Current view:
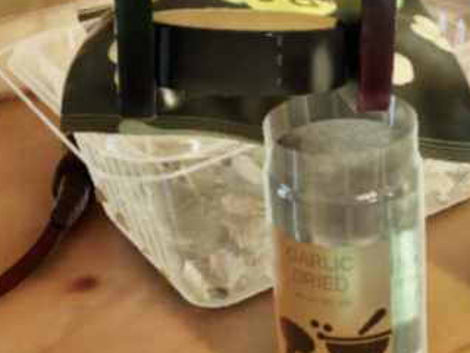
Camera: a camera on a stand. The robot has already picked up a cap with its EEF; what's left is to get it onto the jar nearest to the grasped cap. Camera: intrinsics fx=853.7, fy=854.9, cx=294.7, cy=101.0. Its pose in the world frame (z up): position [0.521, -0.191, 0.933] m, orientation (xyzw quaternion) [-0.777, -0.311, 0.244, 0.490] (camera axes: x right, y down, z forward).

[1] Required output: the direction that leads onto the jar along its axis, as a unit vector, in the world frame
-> [0.00, 0.00, -1.00]

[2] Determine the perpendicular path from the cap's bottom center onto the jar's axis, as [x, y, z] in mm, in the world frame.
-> [-3.1, 31.5, 0.0]

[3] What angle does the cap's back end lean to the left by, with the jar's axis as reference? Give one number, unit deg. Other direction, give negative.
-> -7

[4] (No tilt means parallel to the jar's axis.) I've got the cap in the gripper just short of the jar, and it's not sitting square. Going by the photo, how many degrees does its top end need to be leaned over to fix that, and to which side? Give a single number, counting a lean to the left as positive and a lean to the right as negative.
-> 7°

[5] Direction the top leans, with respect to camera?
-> Away from the camera.

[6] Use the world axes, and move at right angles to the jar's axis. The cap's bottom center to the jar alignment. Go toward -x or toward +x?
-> -x

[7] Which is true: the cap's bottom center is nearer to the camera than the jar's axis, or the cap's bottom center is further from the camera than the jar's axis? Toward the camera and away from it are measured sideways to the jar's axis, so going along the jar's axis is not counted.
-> nearer

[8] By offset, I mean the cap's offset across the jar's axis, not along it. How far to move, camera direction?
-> 23.3 mm away from the camera.

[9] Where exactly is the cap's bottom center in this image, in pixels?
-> (245, 77)

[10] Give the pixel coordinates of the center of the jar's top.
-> (341, 148)

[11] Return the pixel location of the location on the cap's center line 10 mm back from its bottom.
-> (246, 32)

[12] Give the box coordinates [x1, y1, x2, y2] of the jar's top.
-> [270, 118, 412, 183]

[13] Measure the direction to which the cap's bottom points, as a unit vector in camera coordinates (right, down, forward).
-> [-0.04, 0.98, 0.20]

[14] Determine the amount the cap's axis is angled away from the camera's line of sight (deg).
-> 80

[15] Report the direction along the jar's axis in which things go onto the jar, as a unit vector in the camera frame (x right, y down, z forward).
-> [0.07, 0.91, 0.40]

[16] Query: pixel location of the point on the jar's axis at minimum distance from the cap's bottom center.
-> (334, 34)

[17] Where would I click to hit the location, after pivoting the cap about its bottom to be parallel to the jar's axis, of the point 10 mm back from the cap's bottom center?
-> (240, 34)

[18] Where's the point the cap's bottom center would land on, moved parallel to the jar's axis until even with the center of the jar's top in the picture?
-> (258, 201)
